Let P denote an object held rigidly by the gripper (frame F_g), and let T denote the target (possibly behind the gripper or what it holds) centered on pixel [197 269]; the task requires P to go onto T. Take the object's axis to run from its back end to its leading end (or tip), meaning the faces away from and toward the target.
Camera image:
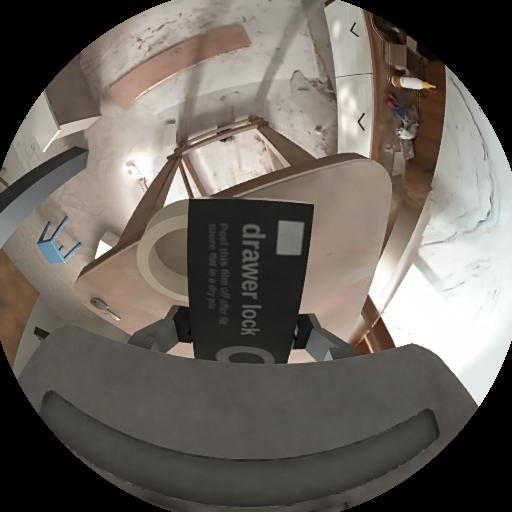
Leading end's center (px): [240, 314]
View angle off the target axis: 48°
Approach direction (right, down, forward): [-0.18, -0.69, 0.70]
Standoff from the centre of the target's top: 34.9 mm
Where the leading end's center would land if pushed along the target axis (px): [234, 274]
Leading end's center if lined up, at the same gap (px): [195, 310]
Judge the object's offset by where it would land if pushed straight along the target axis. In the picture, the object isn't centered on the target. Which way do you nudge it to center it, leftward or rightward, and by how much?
Leftward, 28.2 mm
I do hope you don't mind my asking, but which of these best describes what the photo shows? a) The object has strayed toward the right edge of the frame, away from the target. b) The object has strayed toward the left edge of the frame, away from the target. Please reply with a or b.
a
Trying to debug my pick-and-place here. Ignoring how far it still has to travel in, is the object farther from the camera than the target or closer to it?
Farther
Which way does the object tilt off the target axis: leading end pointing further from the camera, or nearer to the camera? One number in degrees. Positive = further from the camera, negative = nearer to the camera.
23
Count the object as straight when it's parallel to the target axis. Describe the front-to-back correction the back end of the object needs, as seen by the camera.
Leaning away from the camera
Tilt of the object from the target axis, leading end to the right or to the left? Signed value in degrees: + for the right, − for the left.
10
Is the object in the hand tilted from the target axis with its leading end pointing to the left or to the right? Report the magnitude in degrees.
Right, 10°
